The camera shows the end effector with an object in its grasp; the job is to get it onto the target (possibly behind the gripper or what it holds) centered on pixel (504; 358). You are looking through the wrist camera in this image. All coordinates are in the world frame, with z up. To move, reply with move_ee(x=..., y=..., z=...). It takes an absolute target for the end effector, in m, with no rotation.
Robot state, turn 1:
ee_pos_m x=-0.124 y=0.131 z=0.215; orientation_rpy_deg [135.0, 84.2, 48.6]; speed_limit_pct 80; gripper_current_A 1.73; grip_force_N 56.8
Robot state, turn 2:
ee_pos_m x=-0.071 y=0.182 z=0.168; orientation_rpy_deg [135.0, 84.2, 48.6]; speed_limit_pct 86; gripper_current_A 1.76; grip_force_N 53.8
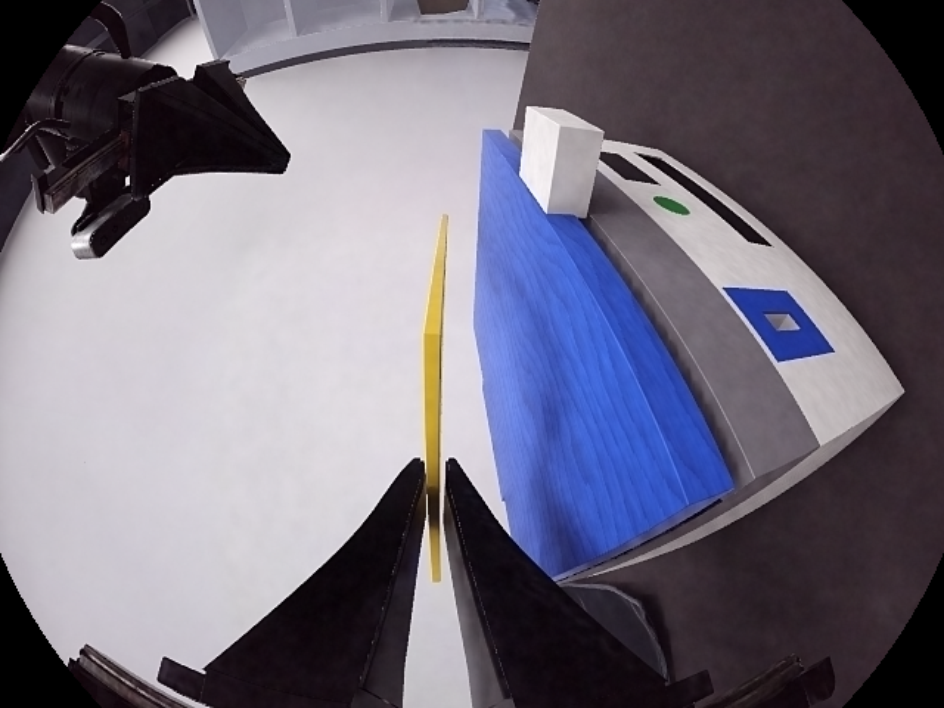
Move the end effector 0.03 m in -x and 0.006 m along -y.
move_ee(x=-0.101, y=0.176, z=0.168)
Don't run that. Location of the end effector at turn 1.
x=-0.124 y=0.131 z=0.215
